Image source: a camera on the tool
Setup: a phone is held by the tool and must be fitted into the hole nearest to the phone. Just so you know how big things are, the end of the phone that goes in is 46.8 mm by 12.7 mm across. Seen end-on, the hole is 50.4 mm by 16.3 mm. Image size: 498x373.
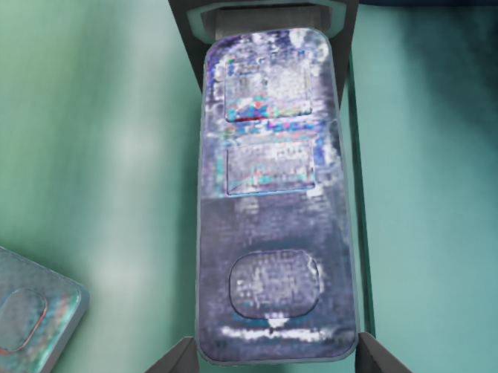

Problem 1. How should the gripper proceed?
Twist the phone 4.5° clockwise, as seen from its back end. Then slide it straight in.
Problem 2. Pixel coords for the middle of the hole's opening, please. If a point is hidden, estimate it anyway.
(267, 22)
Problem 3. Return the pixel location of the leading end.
(267, 38)
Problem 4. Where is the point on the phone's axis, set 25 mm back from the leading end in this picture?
(269, 93)
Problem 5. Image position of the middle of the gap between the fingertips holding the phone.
(276, 351)
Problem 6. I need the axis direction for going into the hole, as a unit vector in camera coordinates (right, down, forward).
[-0.03, -0.93, 0.35]
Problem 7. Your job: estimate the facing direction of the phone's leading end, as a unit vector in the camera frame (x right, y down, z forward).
[-0.04, -0.94, 0.33]
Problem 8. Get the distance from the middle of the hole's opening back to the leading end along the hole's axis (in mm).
9 mm
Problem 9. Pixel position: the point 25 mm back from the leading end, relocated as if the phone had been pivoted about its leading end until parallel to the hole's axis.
(268, 92)
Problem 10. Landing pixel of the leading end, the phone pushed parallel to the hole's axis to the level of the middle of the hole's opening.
(267, 21)
